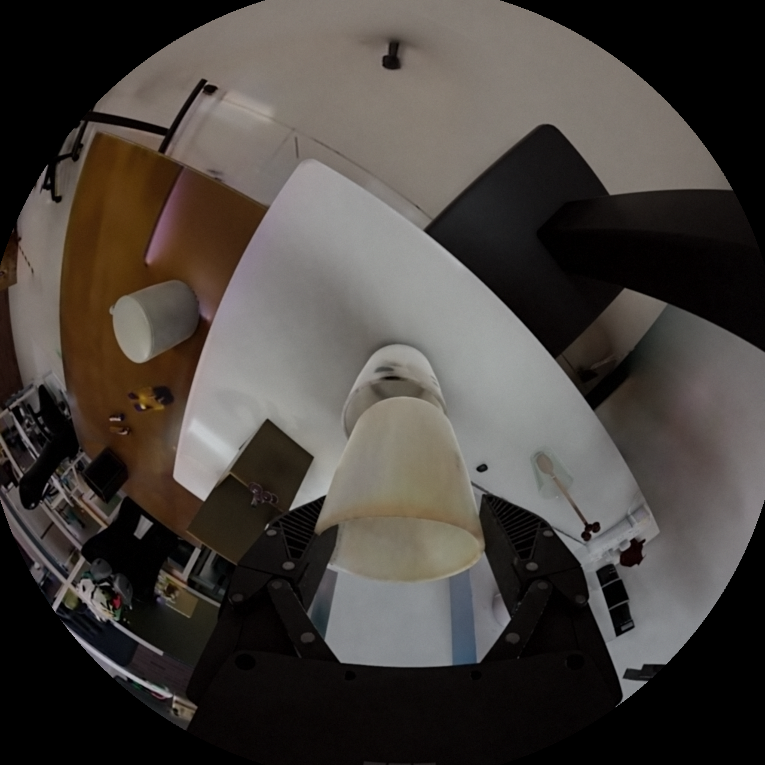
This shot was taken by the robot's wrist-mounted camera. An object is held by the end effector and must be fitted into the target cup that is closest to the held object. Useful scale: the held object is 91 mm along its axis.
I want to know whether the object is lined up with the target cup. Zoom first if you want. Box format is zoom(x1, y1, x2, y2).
zoom(200, 240, 550, 590)
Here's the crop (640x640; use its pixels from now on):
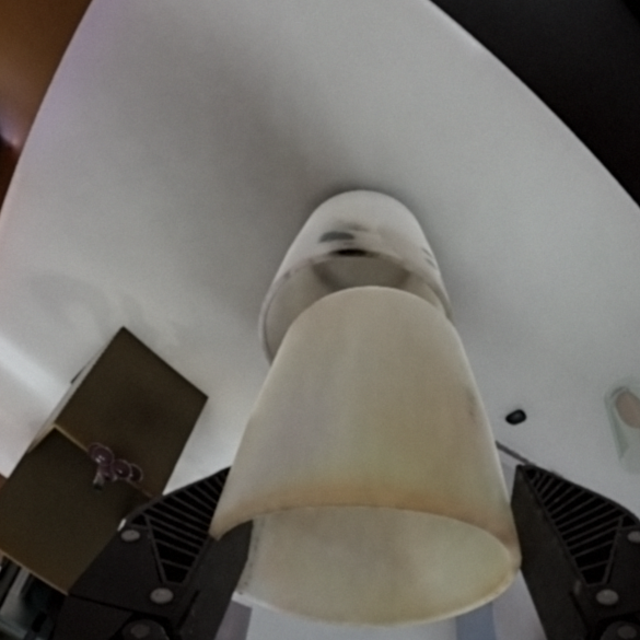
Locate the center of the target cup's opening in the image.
[356, 340]
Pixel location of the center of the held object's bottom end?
[372, 356]
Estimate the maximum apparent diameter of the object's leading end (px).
170
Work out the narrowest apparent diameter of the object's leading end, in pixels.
129
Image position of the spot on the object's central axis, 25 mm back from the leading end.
[370, 403]
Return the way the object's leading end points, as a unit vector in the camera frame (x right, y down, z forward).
[0.09, -0.50, 0.86]
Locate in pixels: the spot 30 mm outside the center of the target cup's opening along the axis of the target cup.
[352, 389]
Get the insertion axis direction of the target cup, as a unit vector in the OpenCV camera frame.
[0.08, -0.46, 0.88]
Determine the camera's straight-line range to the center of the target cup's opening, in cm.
20.7 cm
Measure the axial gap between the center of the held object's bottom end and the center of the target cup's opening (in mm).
14.9
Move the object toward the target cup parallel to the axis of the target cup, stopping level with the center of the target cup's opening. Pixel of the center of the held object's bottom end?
[373, 333]
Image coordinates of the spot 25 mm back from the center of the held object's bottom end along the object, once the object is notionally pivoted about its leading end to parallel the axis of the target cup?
[371, 401]
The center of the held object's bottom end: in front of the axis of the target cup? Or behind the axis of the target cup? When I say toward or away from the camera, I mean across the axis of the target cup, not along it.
in front
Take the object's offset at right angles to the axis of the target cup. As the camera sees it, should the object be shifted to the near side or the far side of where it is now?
the far side
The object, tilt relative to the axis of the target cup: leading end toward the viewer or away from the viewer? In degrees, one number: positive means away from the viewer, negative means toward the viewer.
-3
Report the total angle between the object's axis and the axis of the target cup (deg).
3
